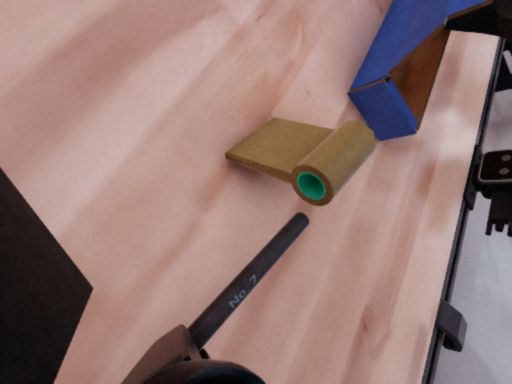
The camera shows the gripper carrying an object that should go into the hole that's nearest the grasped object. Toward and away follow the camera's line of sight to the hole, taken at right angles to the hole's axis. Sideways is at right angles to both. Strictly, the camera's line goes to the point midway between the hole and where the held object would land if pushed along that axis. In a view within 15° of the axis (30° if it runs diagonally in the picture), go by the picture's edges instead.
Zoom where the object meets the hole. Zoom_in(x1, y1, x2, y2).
zoom_in(230, 140, 370, 280)
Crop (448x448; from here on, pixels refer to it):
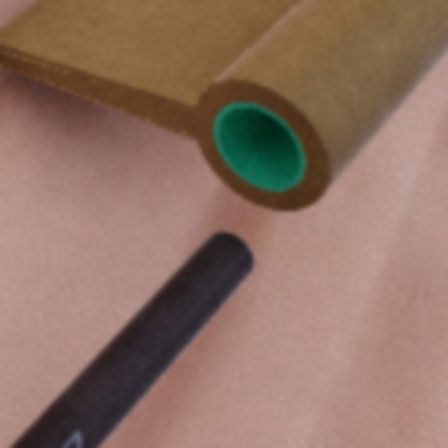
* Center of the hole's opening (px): [258, 147]
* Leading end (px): [238, 244]
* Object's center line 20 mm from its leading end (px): [144, 348]
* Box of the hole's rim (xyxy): [219, 107, 300, 186]
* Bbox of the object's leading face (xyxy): [217, 223, 261, 265]
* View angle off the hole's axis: 48.2°
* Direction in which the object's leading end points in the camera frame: [0.63, -0.59, 0.50]
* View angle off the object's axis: 57.0°
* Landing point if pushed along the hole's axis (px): [271, 208]
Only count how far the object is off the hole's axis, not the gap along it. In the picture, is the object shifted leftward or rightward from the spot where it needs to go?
It's shifted rightward.
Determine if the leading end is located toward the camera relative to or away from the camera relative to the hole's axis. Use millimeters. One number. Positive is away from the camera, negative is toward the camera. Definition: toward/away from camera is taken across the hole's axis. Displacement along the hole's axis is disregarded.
+7.3
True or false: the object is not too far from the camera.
False
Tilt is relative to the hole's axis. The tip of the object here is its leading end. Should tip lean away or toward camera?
away
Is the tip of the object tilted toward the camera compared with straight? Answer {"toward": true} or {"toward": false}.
{"toward": true}
